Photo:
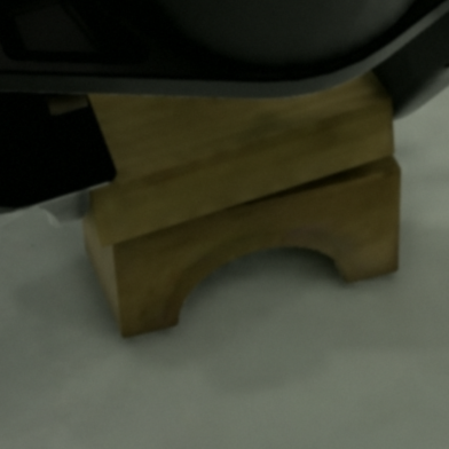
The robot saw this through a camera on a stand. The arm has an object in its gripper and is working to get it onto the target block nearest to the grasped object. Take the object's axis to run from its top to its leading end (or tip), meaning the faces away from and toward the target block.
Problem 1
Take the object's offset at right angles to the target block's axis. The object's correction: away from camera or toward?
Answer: Away from the camera.
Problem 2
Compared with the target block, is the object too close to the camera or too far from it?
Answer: Too close
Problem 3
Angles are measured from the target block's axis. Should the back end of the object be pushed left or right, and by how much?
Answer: Right, 4°
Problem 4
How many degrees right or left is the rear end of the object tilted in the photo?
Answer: 4° left.
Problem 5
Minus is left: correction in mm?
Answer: 2.3 mm
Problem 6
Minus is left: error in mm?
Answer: -2.3 mm
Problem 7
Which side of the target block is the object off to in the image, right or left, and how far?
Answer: Left, 2.3 mm
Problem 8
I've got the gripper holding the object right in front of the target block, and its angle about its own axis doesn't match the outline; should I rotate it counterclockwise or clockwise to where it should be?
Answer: Rotate it 3° clockwise.
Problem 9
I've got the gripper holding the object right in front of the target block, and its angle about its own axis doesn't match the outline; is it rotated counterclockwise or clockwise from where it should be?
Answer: It's rotated 3° counterclockwise from where it should be.
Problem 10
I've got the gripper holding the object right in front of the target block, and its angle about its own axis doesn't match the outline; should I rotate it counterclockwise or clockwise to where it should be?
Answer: Rotate it 3° clockwise.
